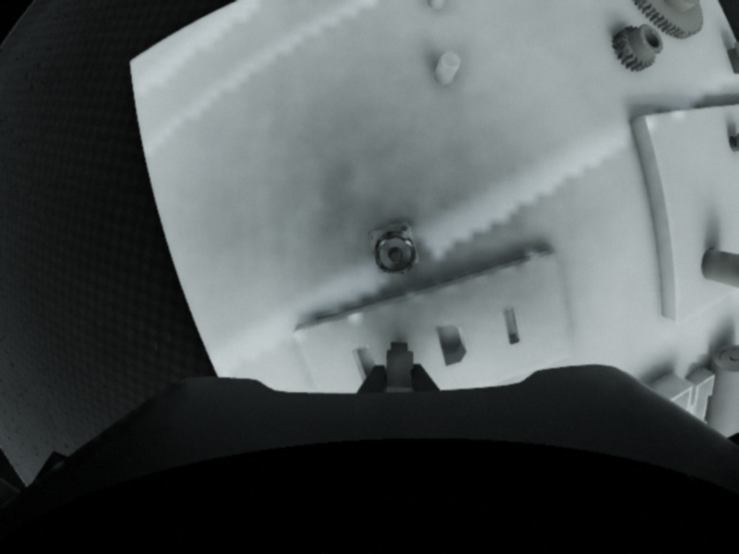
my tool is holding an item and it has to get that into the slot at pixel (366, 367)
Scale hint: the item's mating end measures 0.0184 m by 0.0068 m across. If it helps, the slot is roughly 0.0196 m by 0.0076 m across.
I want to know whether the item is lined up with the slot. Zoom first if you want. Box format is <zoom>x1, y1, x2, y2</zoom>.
<zoom>330, 300, 470, 440</zoom>
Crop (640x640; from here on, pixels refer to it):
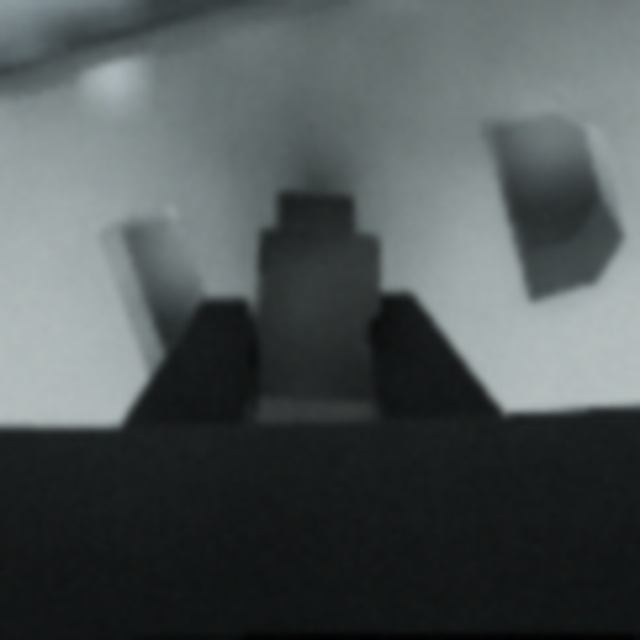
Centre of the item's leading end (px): x=306, y=282
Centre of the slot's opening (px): x=167, y=311
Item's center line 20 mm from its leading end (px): x=312, y=409
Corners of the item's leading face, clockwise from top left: x=277, y=191, x=353, y=195, x=334, y=367, x=261, y=363
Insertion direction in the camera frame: [0.05, -0.18, 0.98]
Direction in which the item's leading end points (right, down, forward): [0.05, -0.30, 0.95]
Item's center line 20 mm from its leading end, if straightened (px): x=313, y=383
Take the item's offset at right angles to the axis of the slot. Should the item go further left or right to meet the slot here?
left
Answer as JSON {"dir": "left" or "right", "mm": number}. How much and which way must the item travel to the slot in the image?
{"dir": "left", "mm": 12.6}
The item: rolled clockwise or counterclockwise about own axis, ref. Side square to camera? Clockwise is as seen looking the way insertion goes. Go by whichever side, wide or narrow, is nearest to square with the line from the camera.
Clockwise
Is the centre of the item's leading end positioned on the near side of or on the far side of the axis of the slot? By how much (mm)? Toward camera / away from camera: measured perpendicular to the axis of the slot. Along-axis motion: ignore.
Near side, 4.1 mm
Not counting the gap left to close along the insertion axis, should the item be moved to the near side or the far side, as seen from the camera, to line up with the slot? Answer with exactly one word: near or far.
far
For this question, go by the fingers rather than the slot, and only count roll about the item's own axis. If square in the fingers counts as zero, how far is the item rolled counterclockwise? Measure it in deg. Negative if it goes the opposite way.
-6
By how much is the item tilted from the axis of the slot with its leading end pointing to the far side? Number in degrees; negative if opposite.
-7
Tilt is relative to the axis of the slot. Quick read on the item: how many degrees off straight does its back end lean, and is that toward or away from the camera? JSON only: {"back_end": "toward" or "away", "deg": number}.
{"back_end": "away", "deg": 7}
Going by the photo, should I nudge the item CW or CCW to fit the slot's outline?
Nudge it 21° CCW.
